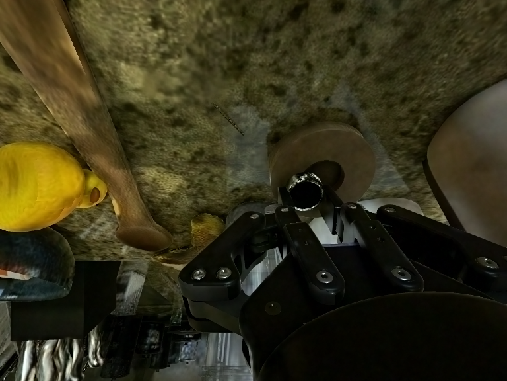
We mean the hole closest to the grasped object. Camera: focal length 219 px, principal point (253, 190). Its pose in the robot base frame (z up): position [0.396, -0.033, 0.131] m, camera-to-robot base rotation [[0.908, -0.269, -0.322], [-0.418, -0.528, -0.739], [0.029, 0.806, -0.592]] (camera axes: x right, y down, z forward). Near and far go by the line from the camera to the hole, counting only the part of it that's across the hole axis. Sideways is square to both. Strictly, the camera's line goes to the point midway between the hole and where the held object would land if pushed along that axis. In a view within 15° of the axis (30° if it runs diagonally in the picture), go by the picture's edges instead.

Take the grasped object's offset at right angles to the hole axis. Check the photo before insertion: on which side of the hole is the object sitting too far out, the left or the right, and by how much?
The left, 16 mm

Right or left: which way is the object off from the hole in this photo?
It's off to the left.

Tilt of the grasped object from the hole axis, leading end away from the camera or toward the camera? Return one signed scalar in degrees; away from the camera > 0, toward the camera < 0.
3

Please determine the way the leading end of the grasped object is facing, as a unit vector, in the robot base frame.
[-0.12, -0.35, -0.93]

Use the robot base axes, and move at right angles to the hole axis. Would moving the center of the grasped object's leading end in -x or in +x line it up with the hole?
+x

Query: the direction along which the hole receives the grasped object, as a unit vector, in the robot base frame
[-0.12, -0.29, -0.95]

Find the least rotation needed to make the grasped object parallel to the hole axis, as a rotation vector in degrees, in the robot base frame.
[3, 0, 0]

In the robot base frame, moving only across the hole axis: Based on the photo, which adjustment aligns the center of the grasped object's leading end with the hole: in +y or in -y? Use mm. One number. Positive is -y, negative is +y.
1
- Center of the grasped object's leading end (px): (303, 187)
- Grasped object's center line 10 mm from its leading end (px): (305, 195)
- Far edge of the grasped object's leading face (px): (309, 201)
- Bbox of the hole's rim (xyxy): [300, 160, 344, 196]
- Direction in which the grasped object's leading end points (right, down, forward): [0.01, -0.53, 0.85]
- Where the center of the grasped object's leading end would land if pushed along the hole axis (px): (302, 185)
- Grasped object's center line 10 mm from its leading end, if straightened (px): (305, 195)
